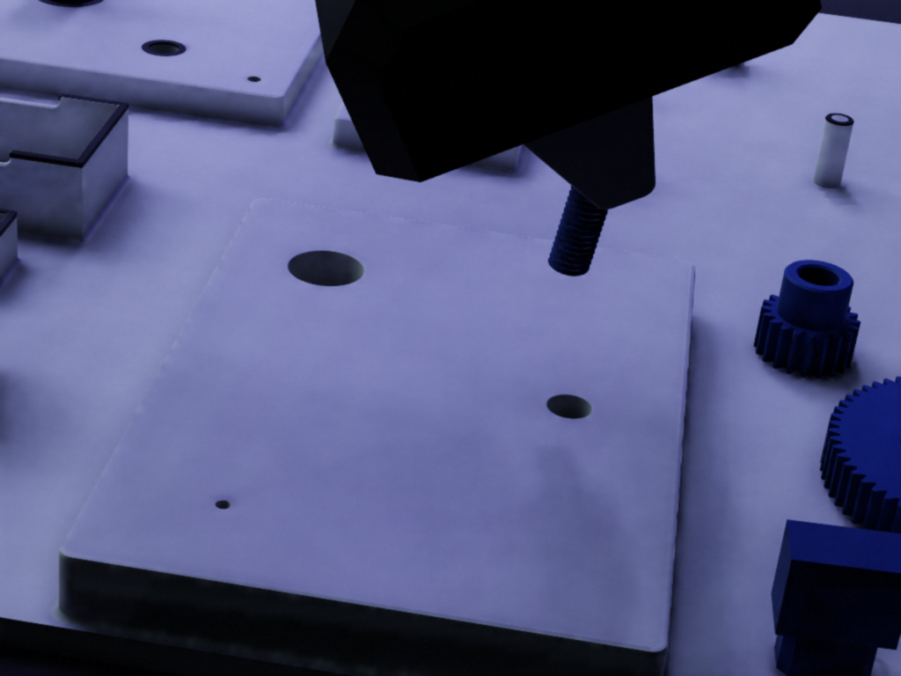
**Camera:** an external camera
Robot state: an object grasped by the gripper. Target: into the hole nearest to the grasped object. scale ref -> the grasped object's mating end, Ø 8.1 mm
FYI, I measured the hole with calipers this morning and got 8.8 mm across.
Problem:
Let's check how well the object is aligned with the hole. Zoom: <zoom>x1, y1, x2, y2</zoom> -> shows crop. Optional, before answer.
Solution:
<zoom>370, 160, 720, 510</zoom>
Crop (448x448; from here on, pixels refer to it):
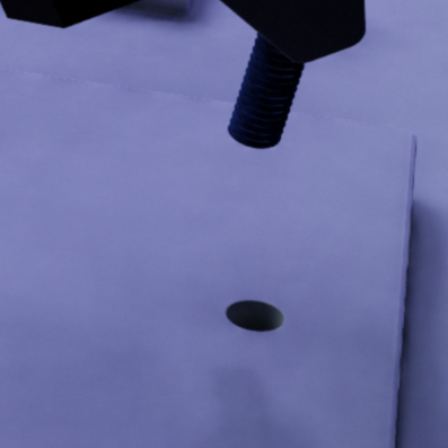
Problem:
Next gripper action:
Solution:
Swing the object's rear end 8.5 degrees to the left and 4.8 degrees further from the camera, pivoting on its bottom. Shift the object 4.1 mm to the right. Then slide it straight in.
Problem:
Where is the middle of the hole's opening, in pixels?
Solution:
(255, 315)
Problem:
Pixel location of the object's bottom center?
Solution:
(253, 134)
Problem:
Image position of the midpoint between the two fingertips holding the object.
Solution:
(309, 16)
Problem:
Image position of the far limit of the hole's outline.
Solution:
(257, 300)
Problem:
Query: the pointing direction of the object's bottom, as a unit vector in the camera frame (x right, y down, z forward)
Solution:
[-0.23, 0.80, 0.56]
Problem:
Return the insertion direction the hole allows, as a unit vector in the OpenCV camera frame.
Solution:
[-0.09, 0.87, 0.48]
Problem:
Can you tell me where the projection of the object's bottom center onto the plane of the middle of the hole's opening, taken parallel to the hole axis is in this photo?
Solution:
(229, 310)
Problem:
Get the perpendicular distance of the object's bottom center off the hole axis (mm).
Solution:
4.1 mm
